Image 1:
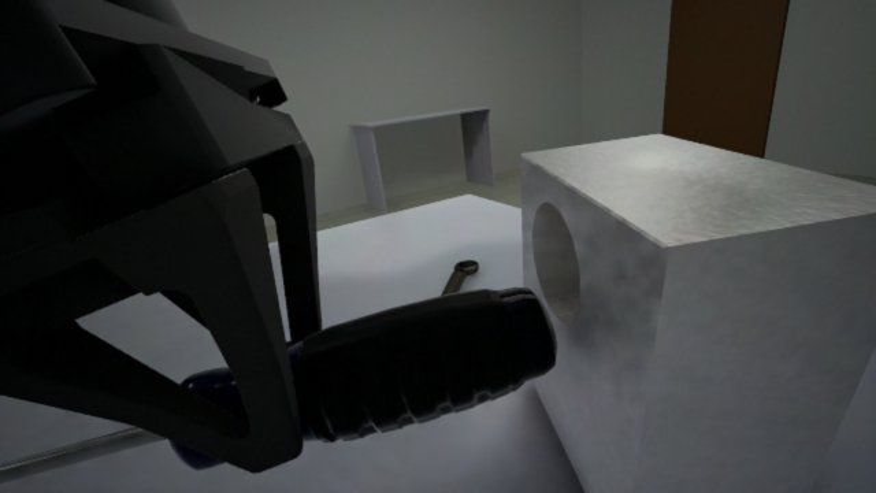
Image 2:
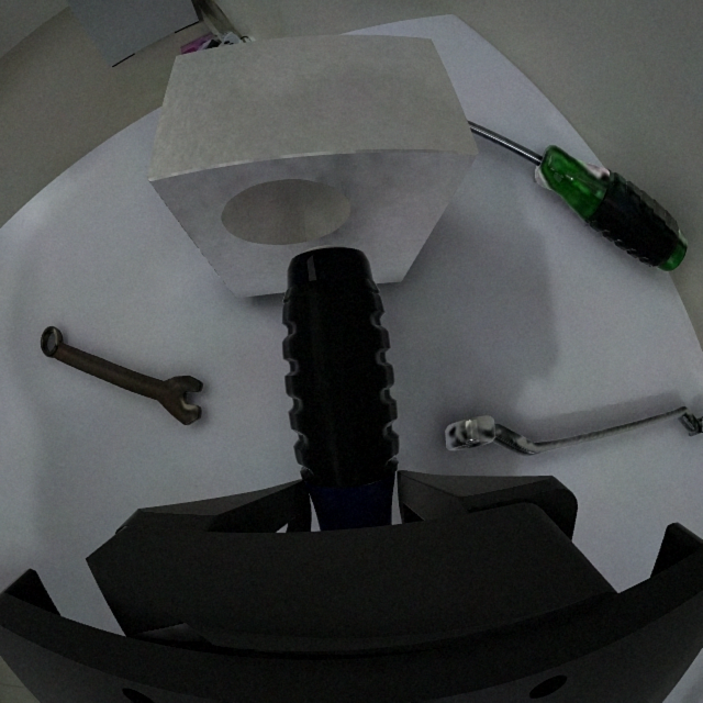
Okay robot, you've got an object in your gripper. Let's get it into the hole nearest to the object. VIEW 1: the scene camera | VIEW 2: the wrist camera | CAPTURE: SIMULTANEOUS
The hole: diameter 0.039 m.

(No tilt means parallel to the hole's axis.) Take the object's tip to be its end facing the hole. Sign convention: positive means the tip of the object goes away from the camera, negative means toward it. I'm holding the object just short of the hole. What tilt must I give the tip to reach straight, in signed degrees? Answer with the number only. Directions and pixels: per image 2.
7

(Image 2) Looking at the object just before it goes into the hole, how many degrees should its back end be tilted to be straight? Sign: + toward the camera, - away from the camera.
+7°
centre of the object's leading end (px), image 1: [548, 324]

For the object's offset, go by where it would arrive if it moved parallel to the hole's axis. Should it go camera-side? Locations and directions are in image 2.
Yes.
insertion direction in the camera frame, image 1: [0.99, -0.15, 0.07]
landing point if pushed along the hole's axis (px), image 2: [325, 234]
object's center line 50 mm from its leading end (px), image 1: [392, 367]
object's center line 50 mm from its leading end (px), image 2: [342, 402]
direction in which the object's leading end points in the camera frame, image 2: [-0.10, -0.99, 0.02]
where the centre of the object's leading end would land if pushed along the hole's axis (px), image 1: [567, 321]
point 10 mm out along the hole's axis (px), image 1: [523, 267]
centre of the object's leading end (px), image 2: [327, 251]
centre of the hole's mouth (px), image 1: [553, 262]
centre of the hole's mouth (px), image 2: [286, 216]

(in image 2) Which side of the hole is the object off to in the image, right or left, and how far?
Right, 12.0 mm

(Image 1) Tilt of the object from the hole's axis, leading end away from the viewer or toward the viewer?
toward
